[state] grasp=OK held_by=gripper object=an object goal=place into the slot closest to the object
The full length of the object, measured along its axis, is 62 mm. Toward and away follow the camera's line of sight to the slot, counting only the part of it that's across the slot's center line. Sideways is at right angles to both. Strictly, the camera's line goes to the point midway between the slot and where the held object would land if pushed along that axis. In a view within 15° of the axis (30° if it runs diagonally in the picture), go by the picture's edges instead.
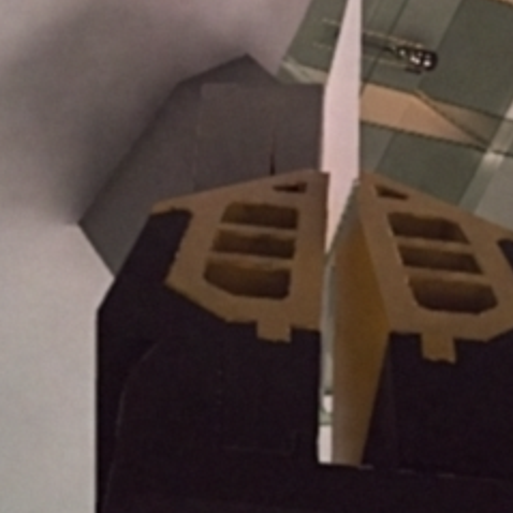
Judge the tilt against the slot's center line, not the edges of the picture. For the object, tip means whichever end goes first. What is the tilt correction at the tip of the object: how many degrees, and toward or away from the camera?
7° toward the camera
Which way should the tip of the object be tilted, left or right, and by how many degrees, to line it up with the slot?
Right, 10 degrees
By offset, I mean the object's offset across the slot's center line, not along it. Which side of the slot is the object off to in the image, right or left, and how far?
Right, 12 mm
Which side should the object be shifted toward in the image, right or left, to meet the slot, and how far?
Left, 12 mm
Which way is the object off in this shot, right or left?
It's off to the right.
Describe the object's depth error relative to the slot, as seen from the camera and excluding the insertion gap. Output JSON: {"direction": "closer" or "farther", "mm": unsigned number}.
{"direction": "closer", "mm": 12}
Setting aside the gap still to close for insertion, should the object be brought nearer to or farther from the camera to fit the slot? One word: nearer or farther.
farther
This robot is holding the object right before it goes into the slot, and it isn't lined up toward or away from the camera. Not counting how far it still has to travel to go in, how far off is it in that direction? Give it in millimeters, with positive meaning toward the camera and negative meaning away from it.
+12 mm
